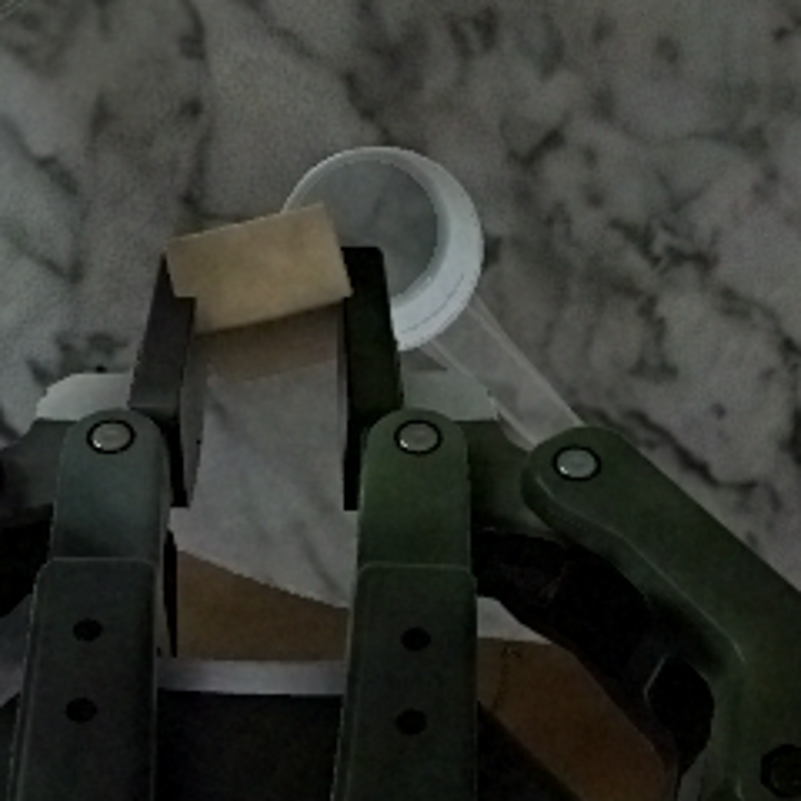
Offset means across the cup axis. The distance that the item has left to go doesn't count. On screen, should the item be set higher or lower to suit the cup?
higher

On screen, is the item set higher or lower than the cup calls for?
lower

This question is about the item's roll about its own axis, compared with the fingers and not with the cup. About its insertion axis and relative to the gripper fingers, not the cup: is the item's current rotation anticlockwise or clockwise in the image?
anticlockwise

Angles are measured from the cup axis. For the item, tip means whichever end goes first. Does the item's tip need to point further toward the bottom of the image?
No

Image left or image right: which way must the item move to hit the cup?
Image right

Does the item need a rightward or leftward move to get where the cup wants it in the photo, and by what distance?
Rightward, 23.0 mm
